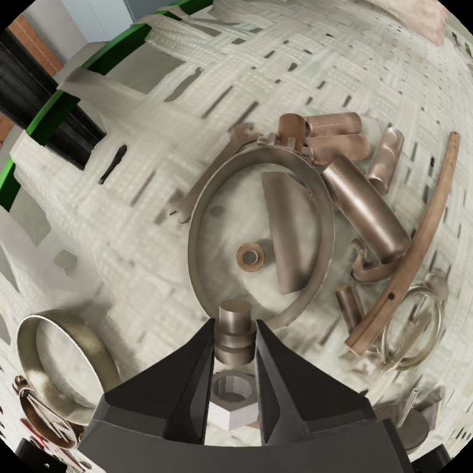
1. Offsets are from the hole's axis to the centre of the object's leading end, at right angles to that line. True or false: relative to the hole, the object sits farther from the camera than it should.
False
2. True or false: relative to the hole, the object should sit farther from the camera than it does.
True
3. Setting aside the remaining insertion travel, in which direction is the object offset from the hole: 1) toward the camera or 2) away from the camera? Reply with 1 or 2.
1
